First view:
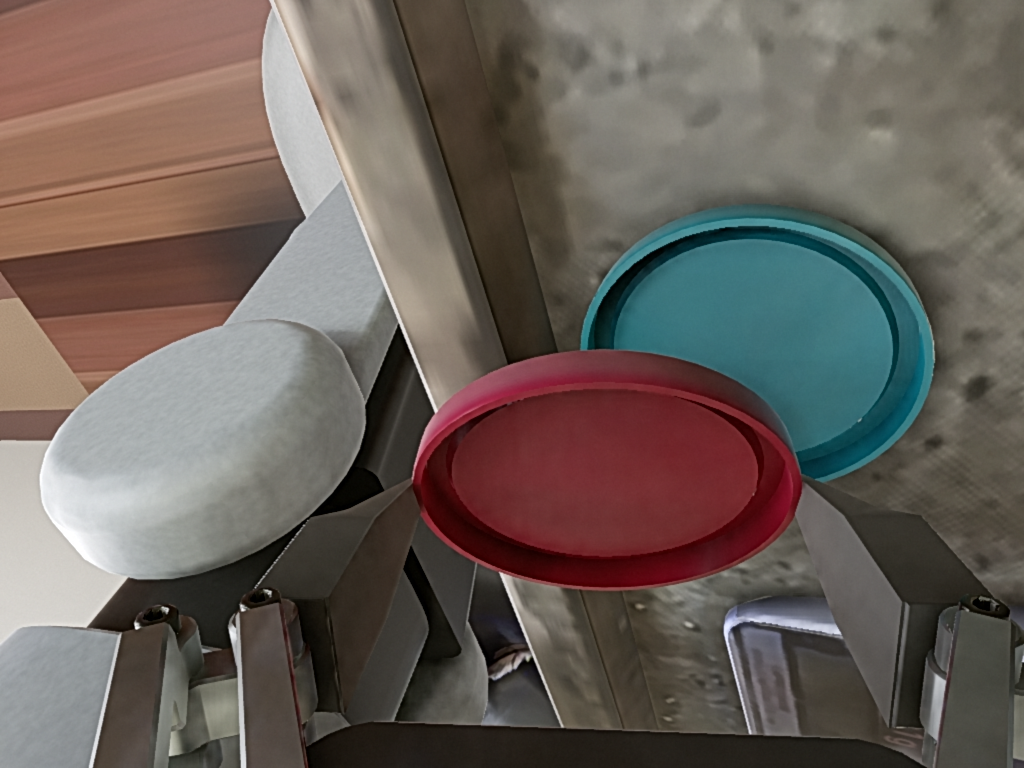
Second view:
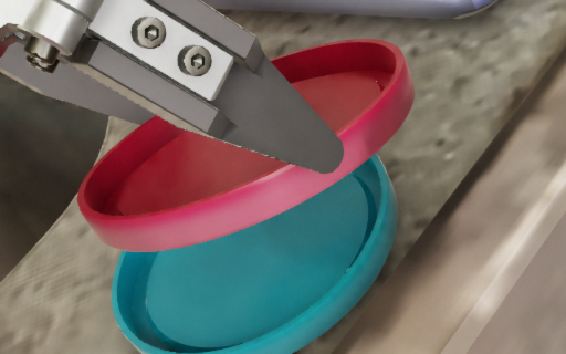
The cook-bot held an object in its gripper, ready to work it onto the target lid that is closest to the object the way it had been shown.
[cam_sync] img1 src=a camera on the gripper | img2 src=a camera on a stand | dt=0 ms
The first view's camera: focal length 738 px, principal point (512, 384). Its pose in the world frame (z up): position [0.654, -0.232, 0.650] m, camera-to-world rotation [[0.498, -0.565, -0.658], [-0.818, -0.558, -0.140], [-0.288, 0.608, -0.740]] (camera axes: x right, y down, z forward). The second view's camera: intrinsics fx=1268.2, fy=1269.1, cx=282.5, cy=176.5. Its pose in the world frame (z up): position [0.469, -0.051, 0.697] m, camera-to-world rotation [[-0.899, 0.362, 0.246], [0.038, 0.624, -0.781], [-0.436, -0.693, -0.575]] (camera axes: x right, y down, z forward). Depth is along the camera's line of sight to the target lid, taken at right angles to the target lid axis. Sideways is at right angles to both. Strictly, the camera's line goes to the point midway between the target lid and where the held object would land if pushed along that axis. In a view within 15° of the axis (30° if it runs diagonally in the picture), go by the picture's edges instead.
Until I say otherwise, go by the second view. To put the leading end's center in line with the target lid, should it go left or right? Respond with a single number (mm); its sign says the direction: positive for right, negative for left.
-12.4
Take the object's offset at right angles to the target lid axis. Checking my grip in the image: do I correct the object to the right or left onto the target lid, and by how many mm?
Left, 12.4 mm
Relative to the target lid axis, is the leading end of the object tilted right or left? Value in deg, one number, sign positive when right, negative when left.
-7
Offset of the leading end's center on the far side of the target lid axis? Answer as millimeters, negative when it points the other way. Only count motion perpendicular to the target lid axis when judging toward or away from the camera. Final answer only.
-25.4
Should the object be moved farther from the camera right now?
Yes
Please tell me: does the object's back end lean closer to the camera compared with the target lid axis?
no
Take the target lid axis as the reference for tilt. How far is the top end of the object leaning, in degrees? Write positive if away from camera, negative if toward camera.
+14°
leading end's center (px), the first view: (601, 471)
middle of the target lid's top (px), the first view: (743, 372)
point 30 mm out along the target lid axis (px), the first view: (735, 456)
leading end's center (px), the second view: (253, 156)
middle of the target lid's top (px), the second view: (244, 234)
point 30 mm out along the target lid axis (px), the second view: (190, 154)
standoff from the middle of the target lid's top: 36.0 mm
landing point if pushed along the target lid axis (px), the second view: (319, 258)
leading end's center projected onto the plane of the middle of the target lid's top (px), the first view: (628, 374)
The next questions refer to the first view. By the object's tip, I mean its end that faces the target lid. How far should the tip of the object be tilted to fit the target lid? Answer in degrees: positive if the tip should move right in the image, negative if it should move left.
+13°
